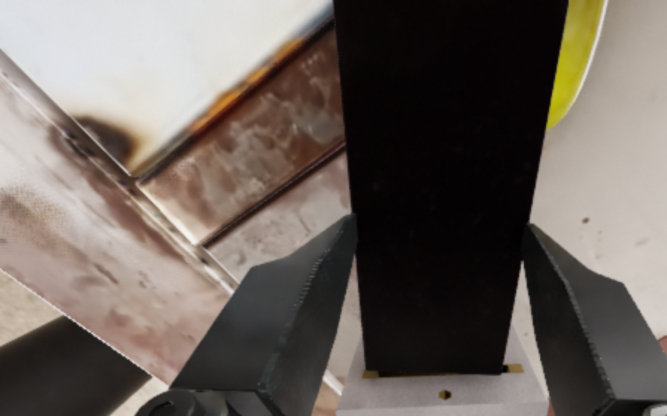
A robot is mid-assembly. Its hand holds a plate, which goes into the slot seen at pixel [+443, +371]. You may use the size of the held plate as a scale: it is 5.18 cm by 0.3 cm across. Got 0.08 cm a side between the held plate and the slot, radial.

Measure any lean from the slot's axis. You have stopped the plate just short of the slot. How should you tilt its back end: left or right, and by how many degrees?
Left, 3°
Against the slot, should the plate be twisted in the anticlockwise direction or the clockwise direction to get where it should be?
anticlockwise
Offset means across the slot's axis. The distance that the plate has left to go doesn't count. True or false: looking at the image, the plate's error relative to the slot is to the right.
False
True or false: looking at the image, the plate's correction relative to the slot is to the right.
True
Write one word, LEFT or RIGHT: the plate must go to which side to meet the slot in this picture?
RIGHT
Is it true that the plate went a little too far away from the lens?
No
